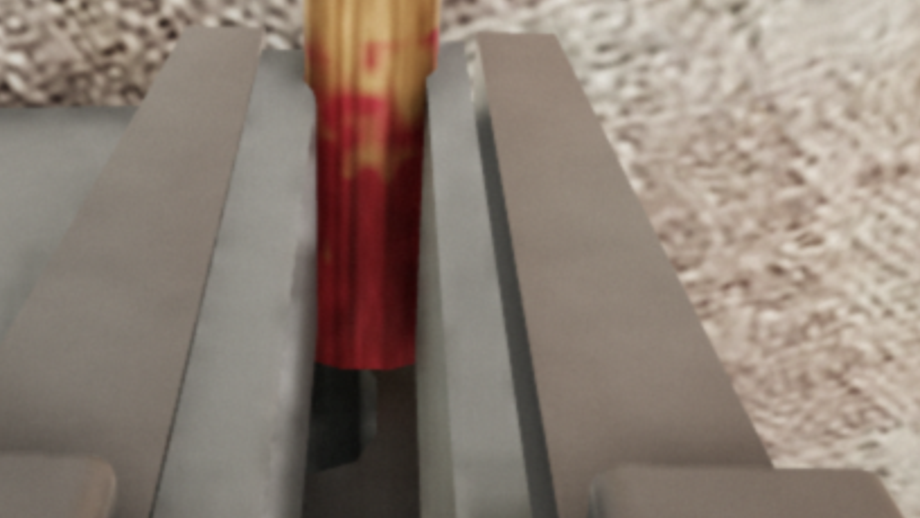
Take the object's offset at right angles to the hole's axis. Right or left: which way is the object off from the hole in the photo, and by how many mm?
Right, 5.0 mm
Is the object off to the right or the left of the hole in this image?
The right
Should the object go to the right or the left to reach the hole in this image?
The left
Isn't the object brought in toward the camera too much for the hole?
No
